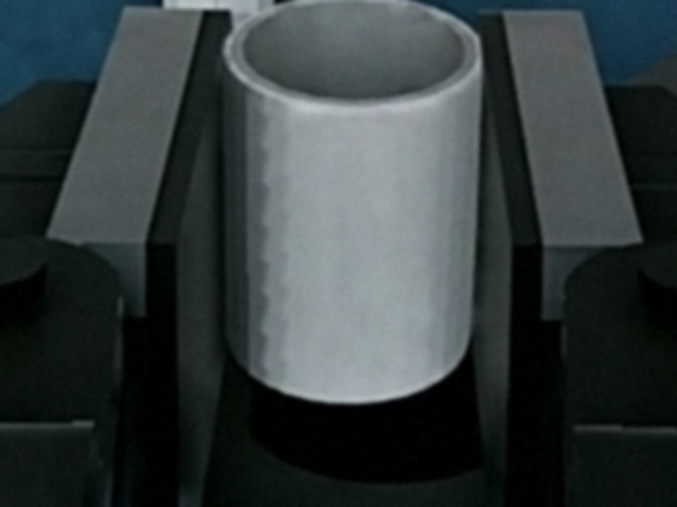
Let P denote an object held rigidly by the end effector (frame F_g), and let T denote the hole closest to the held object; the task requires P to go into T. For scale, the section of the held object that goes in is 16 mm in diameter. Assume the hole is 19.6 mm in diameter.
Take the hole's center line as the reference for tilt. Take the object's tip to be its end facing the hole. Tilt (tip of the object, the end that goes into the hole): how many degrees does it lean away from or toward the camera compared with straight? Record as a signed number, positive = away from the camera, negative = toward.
5°
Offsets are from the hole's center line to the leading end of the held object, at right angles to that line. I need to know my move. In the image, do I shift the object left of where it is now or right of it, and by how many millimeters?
Right of it, 2.6 mm
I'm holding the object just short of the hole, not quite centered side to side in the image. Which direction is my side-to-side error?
Leftward.
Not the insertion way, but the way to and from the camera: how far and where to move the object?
8.4 mm farther from the camera
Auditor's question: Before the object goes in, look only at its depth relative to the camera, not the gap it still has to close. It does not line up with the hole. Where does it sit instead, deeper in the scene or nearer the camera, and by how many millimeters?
Nearer the camera, 8.4 mm
